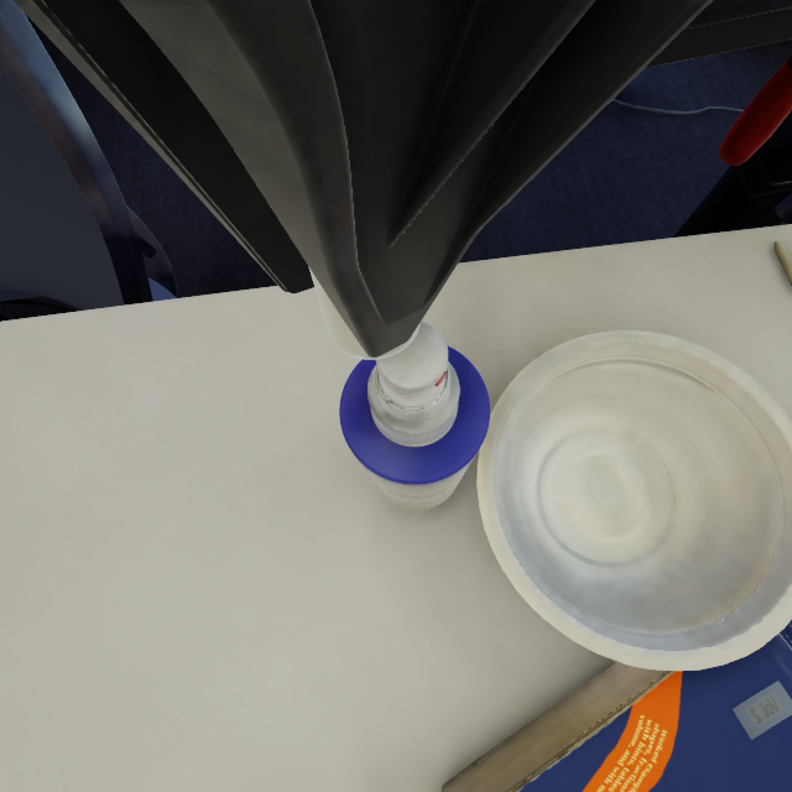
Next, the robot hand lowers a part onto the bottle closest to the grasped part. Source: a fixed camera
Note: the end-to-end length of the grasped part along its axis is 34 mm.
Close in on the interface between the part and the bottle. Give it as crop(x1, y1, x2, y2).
crop(280, 240, 500, 460)
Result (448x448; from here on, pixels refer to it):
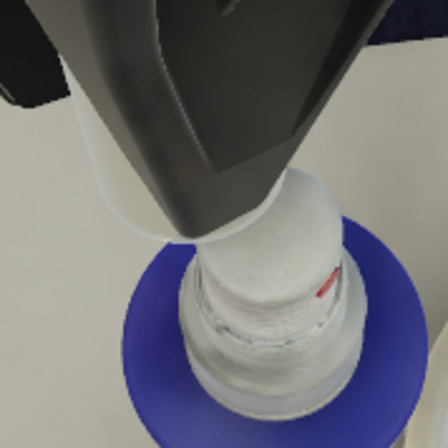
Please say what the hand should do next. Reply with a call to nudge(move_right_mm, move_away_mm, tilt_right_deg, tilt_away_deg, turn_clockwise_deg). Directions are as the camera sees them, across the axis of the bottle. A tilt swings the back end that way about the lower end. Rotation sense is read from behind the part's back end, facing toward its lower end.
nudge(7.6, -9.0, -2, -8, 0)
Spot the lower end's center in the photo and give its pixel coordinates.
[190, 160]
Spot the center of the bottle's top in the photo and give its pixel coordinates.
[268, 229]
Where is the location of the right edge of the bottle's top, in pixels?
[343, 217]
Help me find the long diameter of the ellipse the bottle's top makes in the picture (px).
149 px
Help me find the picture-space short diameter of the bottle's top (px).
140 px
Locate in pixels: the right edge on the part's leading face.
[285, 146]
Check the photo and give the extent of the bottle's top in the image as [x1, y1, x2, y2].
[194, 160, 343, 300]
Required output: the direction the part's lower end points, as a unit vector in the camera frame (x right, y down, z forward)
[0.04, 0.42, 0.91]
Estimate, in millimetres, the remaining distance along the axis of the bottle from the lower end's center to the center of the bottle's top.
3 mm
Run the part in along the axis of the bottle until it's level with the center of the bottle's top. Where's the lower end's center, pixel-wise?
[193, 169]
